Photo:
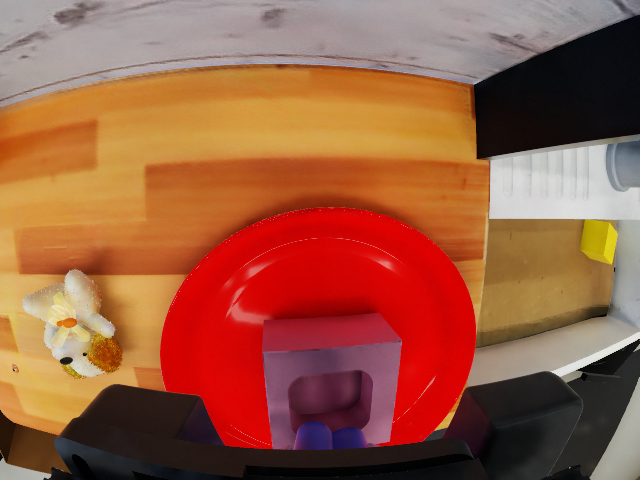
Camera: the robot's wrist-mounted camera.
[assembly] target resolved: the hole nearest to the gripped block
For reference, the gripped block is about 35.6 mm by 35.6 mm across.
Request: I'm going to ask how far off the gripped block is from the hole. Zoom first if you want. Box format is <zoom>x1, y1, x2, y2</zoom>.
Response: <zoom>240, 290, 430, 480</zoom>
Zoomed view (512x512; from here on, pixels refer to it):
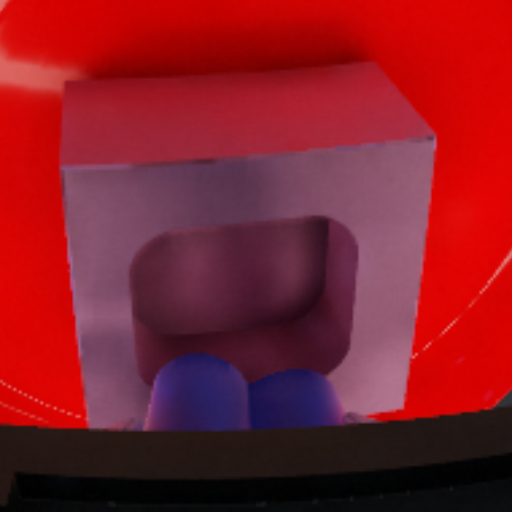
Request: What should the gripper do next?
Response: Swing the gripped block's back end 4° right and 22° farther from the camera, pivoting on its leading end. Turn it 13° counterclockwise, as seen from its back end. Shift the gripped block 7.5 mm right and 25.0 mm closer to the camera. Then guide it straight in.
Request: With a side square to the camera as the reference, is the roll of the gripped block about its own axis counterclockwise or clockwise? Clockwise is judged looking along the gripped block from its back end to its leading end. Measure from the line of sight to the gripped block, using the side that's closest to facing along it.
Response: Clockwise
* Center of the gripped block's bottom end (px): (237, 442)
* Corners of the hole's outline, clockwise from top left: (126, 231), (361, 209), (347, 378), (138, 401)
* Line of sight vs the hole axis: 40°
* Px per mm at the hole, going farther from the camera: 4.0
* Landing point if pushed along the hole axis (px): (230, 411)
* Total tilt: 23°
